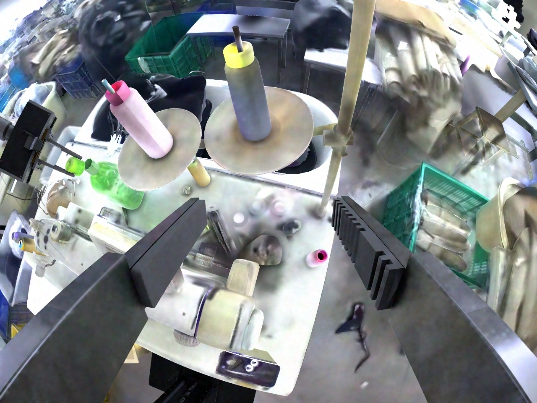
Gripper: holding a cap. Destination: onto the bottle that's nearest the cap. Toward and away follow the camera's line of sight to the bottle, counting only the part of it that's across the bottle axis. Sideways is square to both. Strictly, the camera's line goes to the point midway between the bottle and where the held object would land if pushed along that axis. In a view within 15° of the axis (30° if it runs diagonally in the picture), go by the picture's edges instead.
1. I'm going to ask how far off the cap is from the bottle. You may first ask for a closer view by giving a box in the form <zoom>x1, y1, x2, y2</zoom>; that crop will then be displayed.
<zoom>30, 120, 130, 220</zoom>
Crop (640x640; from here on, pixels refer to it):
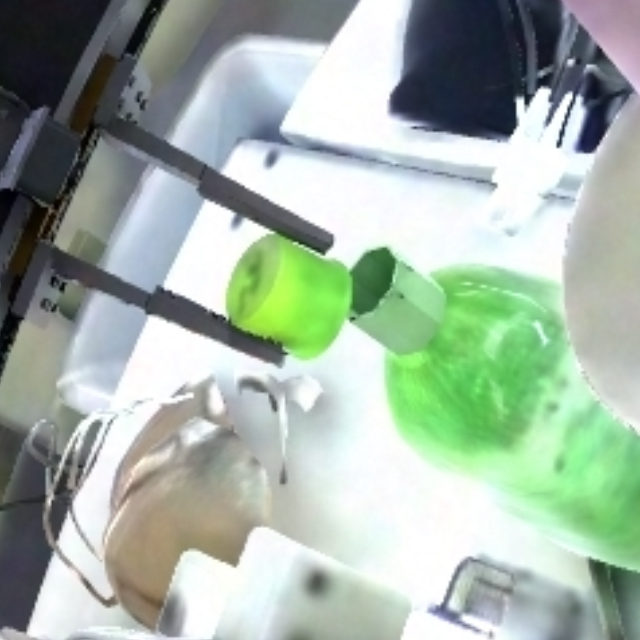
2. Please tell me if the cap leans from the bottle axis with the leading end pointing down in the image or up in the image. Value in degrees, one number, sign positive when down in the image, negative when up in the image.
-4
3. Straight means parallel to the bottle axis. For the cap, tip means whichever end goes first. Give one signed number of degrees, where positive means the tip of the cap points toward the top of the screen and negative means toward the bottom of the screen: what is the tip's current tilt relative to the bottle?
4
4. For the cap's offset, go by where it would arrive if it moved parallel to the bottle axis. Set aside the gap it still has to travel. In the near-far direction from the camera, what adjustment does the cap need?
Move it nearer the camera.
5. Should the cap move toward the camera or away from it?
toward
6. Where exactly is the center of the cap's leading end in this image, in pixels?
(319, 310)
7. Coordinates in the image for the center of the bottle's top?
(368, 281)
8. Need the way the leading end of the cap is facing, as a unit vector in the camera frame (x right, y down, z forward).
[0.06, 0.26, 0.96]
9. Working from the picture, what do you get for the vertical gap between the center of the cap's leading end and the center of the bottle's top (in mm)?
3.9 mm
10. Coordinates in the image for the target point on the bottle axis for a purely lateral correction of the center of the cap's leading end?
(361, 276)
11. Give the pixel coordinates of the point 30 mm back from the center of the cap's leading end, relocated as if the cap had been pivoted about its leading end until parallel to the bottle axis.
(266, 272)
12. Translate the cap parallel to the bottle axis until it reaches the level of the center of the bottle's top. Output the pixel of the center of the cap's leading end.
(326, 315)
